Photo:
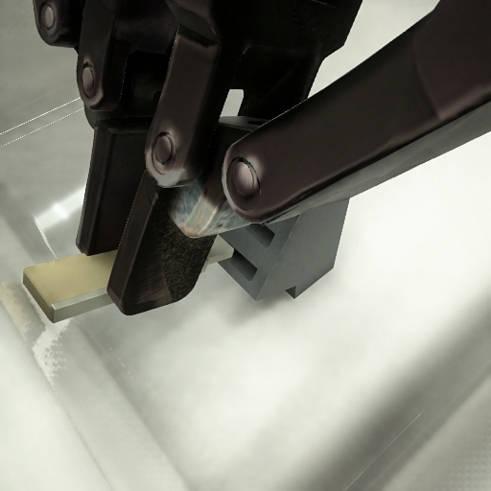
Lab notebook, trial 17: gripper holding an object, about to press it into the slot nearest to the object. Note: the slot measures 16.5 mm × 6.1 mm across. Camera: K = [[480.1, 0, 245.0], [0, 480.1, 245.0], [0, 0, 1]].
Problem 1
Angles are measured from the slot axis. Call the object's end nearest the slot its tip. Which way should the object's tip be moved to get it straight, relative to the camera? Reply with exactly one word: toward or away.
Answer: away
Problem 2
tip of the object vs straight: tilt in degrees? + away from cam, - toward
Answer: -2°
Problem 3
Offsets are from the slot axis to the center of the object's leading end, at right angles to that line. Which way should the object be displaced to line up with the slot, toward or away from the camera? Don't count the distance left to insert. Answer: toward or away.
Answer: toward
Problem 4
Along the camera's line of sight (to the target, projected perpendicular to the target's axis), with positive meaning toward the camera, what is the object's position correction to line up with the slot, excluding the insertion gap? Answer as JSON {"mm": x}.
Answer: {"mm": 3}
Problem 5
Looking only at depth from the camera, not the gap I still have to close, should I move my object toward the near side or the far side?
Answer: Toward the near side.
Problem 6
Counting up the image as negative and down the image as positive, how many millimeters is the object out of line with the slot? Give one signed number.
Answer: +2 mm
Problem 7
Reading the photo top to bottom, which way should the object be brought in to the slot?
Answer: Toward the top
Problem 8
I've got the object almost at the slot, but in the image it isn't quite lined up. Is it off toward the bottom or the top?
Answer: bottom
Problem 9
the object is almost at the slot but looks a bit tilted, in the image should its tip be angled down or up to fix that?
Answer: its tip should be angled down.
